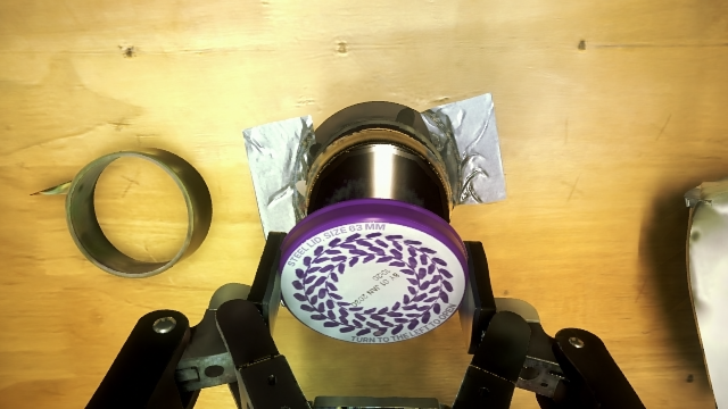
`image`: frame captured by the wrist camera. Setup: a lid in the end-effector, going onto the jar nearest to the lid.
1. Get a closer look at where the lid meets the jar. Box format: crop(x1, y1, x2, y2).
crop(150, 79, 480, 409)
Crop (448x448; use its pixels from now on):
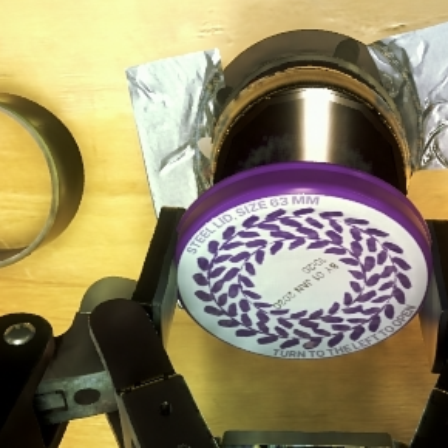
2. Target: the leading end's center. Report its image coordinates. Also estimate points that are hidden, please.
(302, 257)
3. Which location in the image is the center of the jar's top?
(310, 186)
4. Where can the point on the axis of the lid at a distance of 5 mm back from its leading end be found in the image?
(302, 272)
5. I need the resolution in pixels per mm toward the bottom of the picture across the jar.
3.2
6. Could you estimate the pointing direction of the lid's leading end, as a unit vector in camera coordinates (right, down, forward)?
[0.01, -0.65, 0.76]
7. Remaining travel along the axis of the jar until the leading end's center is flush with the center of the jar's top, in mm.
Hard to tell when looking along the axis: roughly 33 to 57 mm. A look from the side would settle it.
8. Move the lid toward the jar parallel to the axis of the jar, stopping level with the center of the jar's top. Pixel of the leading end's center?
(302, 224)
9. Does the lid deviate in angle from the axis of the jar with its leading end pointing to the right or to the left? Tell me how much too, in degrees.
1° left
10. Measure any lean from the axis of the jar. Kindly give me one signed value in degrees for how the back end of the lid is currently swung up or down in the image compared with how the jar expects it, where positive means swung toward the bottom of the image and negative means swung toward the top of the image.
+32°
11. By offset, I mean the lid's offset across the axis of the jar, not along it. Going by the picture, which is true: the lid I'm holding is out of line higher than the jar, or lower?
lower
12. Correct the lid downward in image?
No
